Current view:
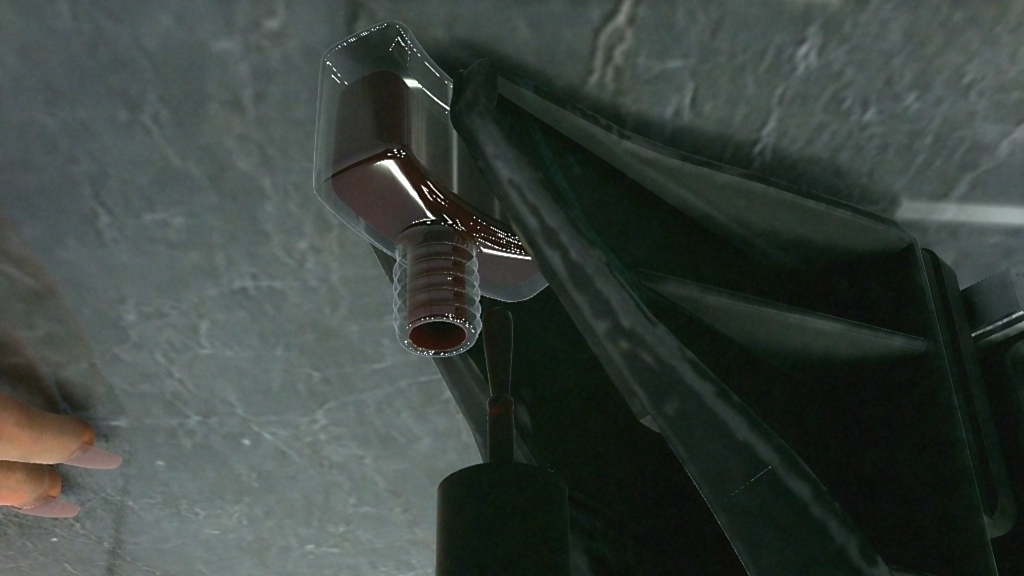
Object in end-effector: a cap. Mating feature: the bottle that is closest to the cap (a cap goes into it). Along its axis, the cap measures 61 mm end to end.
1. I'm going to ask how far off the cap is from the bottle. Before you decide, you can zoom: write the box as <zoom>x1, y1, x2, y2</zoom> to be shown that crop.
<zoom>370, 190, 690, 510</zoom>
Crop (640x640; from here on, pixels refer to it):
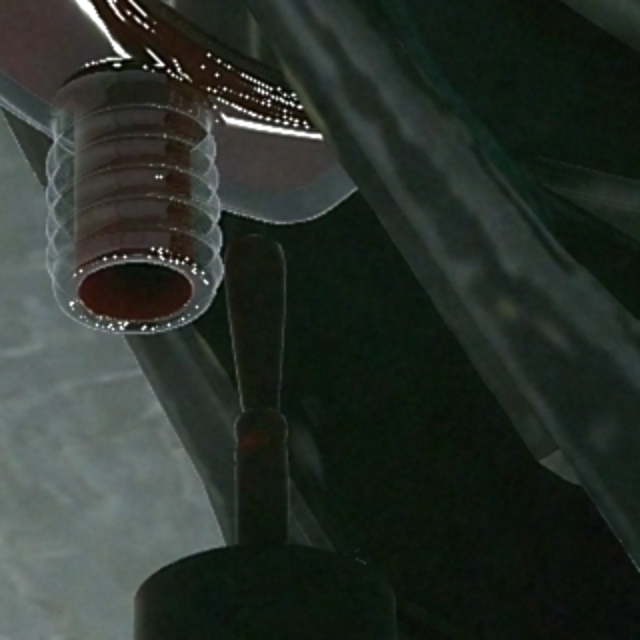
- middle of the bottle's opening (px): (135,293)
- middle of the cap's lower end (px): (254,245)
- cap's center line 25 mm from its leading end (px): (261,602)
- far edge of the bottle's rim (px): (136,321)
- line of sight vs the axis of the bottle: 59°
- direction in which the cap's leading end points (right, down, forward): [-0.02, -0.81, 0.59]
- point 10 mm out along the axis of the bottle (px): (134,426)
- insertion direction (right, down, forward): [-0.03, -0.83, 0.55]
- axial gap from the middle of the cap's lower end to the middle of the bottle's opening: 0.4 mm
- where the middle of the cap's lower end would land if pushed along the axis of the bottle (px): (254,240)
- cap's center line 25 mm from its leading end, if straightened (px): (264,609)
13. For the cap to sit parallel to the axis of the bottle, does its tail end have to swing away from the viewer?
yes
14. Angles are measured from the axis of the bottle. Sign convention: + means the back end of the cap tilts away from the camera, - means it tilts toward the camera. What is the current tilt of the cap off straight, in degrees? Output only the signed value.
-2
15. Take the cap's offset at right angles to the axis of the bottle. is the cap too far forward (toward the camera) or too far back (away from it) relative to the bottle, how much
too far forward, 6.3 mm
